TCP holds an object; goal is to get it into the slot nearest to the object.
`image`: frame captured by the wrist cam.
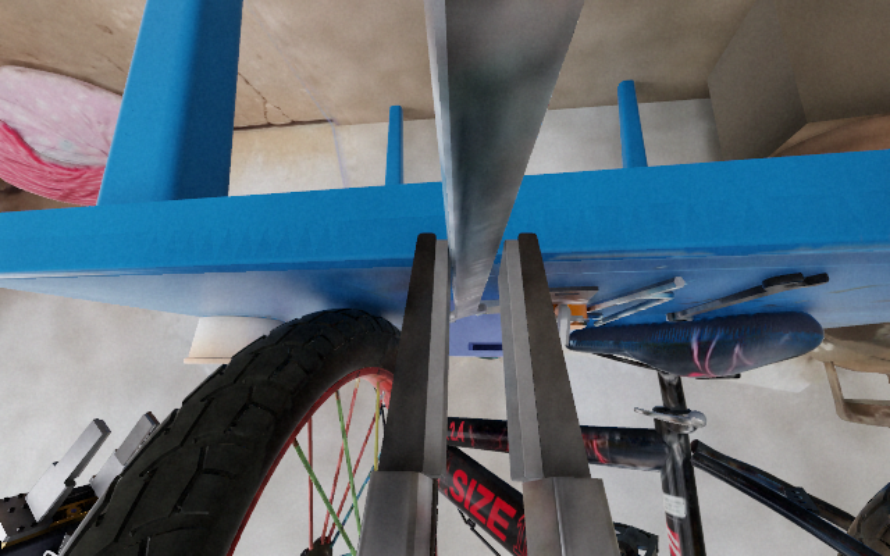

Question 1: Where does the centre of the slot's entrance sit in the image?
(487, 346)
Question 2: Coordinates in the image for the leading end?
(465, 315)
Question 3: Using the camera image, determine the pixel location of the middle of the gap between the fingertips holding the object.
(475, 259)
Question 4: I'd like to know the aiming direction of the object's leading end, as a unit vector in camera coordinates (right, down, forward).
[0.04, 0.22, 0.98]
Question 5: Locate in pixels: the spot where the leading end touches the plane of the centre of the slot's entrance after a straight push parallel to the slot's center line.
(471, 323)
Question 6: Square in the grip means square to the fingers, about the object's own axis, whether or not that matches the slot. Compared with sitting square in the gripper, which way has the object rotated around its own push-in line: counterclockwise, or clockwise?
It has rotated counterclockwise, by 16 degrees.
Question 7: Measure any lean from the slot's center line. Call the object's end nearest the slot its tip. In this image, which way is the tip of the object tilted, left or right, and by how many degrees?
Left, 8 degrees
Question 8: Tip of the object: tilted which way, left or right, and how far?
8° to the left
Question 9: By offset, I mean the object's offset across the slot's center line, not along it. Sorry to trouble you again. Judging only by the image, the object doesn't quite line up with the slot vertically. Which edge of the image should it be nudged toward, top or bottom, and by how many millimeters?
Bottom, 18.2 mm
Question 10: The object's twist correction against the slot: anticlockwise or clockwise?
The twist correction is clockwise.
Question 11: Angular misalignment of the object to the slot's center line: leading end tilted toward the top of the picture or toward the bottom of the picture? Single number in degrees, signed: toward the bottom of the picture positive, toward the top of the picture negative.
-1
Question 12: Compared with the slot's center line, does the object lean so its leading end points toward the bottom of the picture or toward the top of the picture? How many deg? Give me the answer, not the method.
1° up
